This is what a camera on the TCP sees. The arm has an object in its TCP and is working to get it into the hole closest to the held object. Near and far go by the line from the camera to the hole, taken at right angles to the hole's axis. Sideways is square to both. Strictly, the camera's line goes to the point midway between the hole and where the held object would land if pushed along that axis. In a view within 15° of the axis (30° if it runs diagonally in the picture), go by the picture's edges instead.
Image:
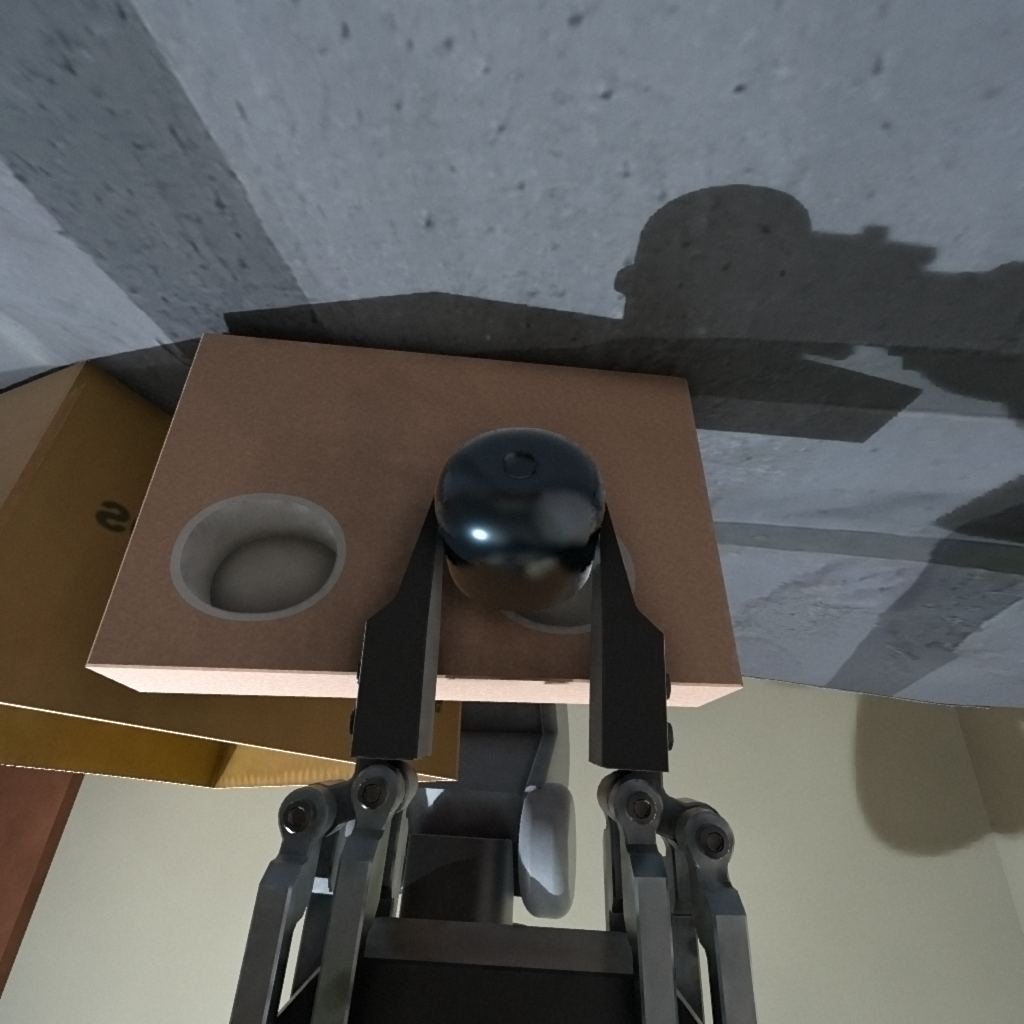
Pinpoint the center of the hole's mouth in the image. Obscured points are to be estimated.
(559, 569)

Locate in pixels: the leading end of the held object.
(519, 554)

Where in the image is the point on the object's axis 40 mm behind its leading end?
(519, 469)

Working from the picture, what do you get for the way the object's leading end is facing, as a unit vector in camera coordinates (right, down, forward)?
[0.01, 0.49, 0.87]

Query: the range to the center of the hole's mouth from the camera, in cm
15.8 cm

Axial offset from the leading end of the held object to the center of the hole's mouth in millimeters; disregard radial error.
7.7 mm

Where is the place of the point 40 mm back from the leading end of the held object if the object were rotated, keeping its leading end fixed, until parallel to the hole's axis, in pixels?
(548, 472)

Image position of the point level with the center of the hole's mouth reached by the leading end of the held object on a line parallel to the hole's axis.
(515, 566)

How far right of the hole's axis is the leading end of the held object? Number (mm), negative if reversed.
-11.1

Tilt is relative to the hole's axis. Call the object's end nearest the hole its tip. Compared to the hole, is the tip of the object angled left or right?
Right.

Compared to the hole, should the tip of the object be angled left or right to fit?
Left.
